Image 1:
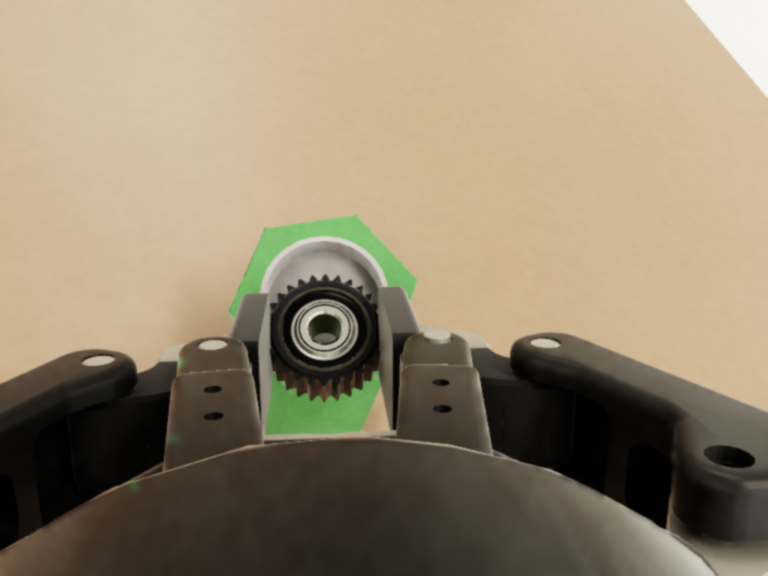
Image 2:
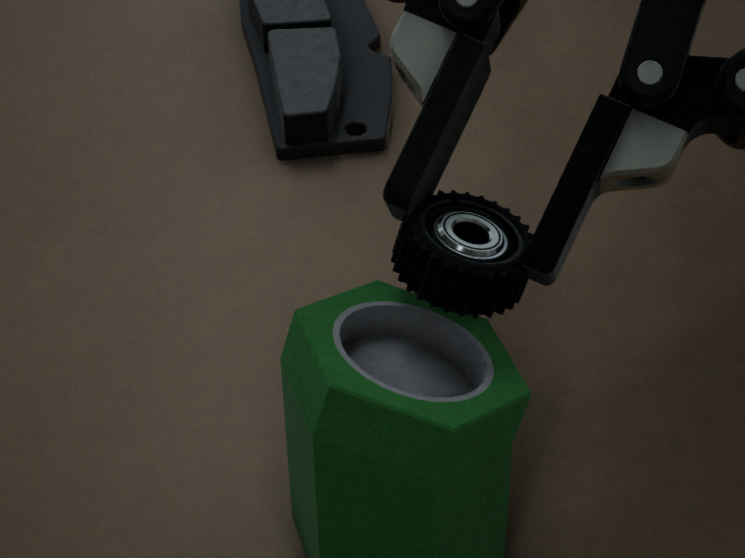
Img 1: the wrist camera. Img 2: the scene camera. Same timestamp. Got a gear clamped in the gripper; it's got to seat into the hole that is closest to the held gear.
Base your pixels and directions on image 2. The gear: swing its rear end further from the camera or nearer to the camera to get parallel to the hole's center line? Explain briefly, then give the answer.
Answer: Leading end at (456, 276)
10 mm back along its center line: (469, 238)
If it were straight, that would be at (470, 236)
The difference has a component of 2.6 px nearer to the camera
At about 2.26 px/mm, that's 2.6 / 2.26 = 1.2 mm
Its rear end leans asin(1.2 / 10) = 7° that way, so its leading end points further from the camera
So: Further

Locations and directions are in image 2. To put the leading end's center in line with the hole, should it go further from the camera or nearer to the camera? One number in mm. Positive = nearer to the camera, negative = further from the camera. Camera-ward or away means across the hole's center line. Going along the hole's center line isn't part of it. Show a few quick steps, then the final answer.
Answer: Image 2: leading end at (456, 276), hole at (413, 349)
Image 1: leading end at (325, 347), hole at (324, 294)
Let g be the gap along the axis, d the offset away from image 2's camera, and s the offset to the right in image 2
s ≈ 3.2 mm
In image 2 it looks 17.5 mm out along the axis: 0.85 g + 0.53 d = 17.5
In image 1 it looks -13.1 mm out along the axis: 0.35 g - 0.92 d - 0.19 s = -13.1
Solving: g = 9.8 mm, d = 17.3 mm
So: +17.3

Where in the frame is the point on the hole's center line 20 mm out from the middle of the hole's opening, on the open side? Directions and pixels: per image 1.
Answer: (325, 265)

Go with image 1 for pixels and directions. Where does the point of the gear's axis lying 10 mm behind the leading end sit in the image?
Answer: (324, 331)

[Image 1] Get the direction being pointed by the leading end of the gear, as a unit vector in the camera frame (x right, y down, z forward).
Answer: [-0.06, 0.46, 0.89]

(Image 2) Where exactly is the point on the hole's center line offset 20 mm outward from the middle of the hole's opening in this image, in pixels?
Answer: (442, 268)

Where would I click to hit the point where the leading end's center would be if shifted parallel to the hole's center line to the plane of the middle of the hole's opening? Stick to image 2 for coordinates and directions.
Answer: (442, 313)

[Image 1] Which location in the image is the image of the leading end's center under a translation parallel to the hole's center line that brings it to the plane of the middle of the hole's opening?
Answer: (324, 358)
